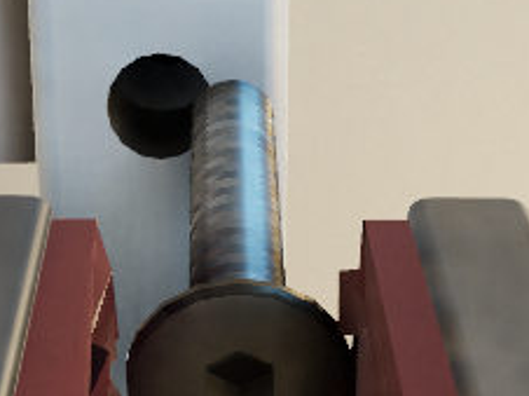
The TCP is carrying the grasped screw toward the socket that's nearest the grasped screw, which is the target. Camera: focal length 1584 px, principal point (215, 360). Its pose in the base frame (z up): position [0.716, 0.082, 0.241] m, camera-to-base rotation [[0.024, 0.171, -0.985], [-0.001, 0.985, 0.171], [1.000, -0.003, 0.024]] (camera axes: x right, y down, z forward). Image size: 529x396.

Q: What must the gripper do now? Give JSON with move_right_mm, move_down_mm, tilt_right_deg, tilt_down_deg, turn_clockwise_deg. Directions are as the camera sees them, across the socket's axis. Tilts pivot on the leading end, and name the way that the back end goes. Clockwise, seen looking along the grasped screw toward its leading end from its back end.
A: {"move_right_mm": -4.2, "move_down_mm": 0.3, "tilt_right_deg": 1, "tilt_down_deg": -14, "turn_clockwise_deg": 0}

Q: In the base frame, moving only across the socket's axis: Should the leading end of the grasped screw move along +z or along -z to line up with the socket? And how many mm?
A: -z, 4 mm

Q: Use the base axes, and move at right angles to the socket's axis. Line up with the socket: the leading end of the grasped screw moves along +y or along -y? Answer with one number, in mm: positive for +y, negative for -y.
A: 0

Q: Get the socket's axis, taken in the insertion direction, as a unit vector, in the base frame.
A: [-0.97, -0.23, 0.00]

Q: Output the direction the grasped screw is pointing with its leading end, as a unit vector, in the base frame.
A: [-0.89, -0.45, 0.02]

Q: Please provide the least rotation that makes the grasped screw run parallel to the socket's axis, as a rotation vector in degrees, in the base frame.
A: [0, -1, -14]
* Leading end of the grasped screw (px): (232, 112)
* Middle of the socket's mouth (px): (160, 106)
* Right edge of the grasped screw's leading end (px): (273, 112)
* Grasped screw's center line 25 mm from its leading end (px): (239, 371)
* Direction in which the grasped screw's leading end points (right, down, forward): [0.00, -0.60, 0.80]

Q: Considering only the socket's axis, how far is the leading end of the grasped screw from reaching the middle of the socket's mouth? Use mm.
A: Unclear from nearly end-on: probably 0 to 6 mm. A look from the side would help.
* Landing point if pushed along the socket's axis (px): (231, 101)
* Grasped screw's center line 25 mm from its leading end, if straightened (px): (250, 253)
